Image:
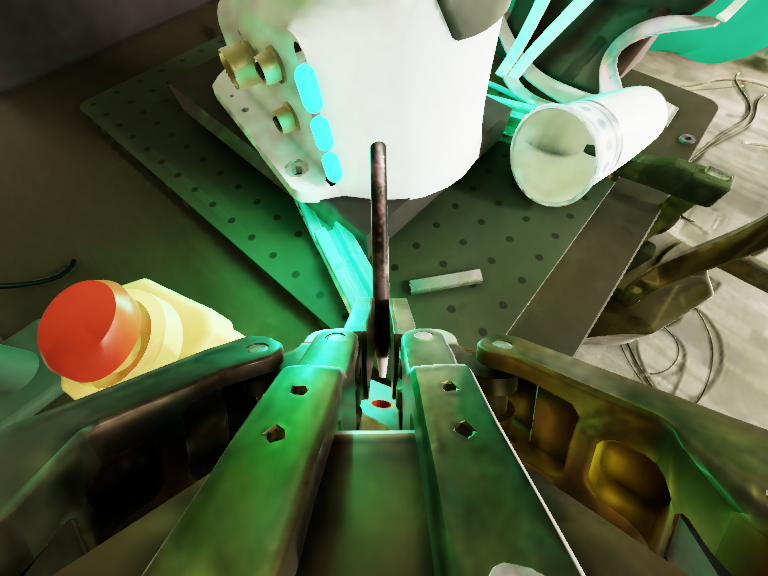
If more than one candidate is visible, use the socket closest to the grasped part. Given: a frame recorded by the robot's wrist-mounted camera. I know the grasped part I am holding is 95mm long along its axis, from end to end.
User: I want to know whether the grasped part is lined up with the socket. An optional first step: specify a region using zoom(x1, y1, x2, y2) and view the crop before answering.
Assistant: zoom(310, 310, 440, 440)
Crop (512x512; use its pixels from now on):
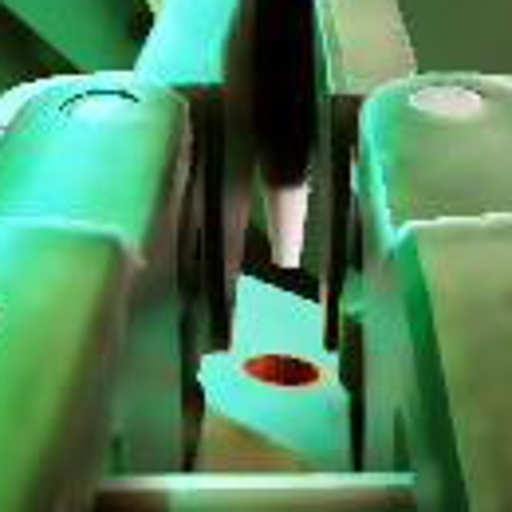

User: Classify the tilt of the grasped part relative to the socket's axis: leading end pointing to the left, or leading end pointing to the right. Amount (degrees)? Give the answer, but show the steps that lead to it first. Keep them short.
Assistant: Leading end at [286, 265]
20 mm back along its center line: [282, 71]
If it were straight, that would be at [292, 72]
The difference has a component of 10.8 px to the left
At about 9.7 px/mm, that's 10.8 / 9.7 = 1.1 mm
Its back end leans asin(1.1 / 20) = 3° that way, so its leading end points to the right
So: 3 degrees right
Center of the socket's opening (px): [281, 369]
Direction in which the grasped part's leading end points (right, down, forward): [0.02, 1.00, -0.01]
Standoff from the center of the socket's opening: 10.8 mm
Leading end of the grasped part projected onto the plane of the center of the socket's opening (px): [282, 370]
